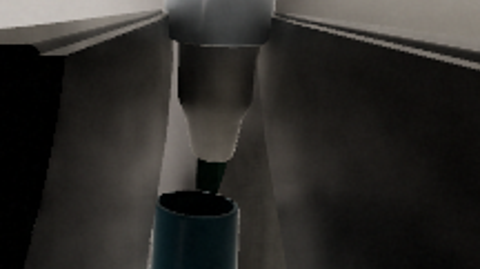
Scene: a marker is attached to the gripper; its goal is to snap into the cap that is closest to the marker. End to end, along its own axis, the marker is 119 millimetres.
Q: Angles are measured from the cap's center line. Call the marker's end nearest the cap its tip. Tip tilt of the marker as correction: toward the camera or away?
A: As correction, the tip should be tilted 11.5° toward the camera.
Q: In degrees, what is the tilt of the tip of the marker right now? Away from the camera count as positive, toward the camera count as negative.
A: +11.5°
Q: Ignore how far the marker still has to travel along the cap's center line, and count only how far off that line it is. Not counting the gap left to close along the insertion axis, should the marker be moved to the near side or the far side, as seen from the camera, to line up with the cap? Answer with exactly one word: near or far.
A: far
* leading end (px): [209, 187]
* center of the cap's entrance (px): [196, 202]
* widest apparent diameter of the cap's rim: 76 px
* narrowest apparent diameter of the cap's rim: 25 px
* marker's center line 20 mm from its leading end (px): [214, 60]
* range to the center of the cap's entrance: 7.3 cm
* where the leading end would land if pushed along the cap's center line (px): [208, 211]
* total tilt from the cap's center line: 11.5°
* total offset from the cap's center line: 4 mm
